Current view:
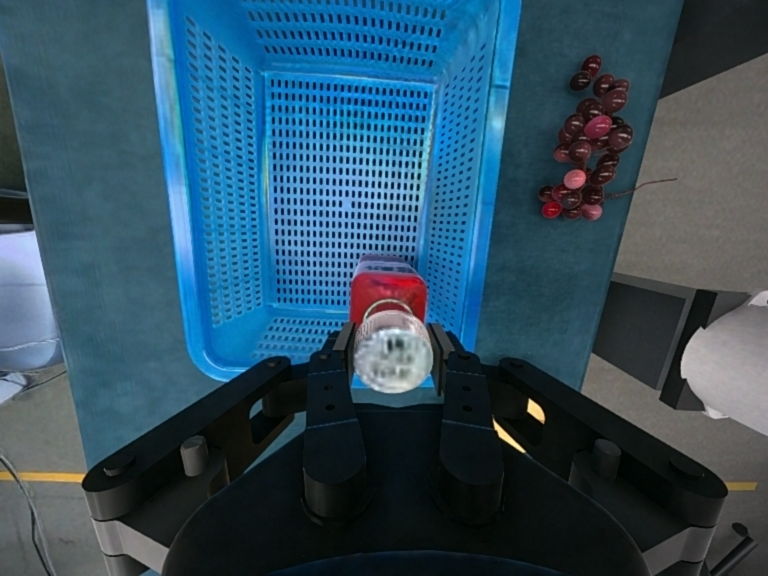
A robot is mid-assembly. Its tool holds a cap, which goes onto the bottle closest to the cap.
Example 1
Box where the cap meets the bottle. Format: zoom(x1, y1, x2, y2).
zoom(320, 250, 450, 380)
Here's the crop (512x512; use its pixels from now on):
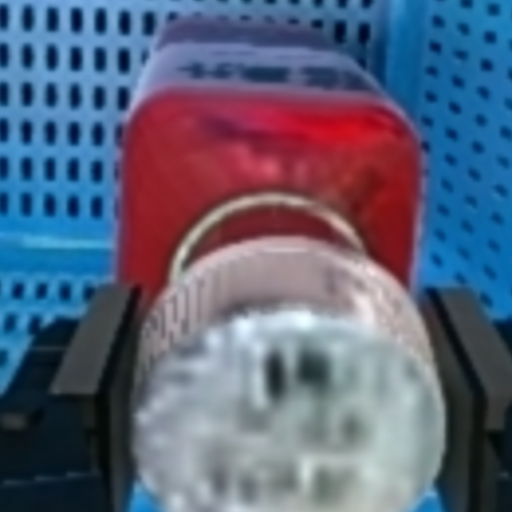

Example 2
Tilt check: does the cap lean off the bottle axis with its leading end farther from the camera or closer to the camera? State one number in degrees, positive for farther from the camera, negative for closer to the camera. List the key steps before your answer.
Leading end at [283, 368]
10 mm back along its center line: [285, 412]
If it were straight, that would be at [288, 401]
The difference has a component of 10.7 px farther from the camera
At about 7.18 px/mm, that's 10.7 / 7.18 = 1.5 mm
Its rear end leans asin(1.5 / 10) = 9° that way, so its leading end points closer to the camera
So: -9

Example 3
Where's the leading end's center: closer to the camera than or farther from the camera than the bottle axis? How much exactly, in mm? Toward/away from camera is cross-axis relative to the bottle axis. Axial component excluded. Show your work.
Leading end at [283, 368], bottle at [278, 338]
Gap along the axis ≈ 18.4 mm
Pushed straight on, it lands at [275, 316]
Its miss has a component of 21.3 px closer to the camera
Scale that way ≈ 6.1 px/mm
Offset = 21.3 / 6.1 = 3.5 mm
So: closer, 3.5 mm
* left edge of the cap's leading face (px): [139, 386]
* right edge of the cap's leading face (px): [429, 350]
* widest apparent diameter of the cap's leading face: 293 px
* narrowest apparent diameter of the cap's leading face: 248 px
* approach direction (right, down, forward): [-0.04, -0.23, 0.97]
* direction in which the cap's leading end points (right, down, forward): [0.00, -0.38, 0.93]
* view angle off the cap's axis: 34°
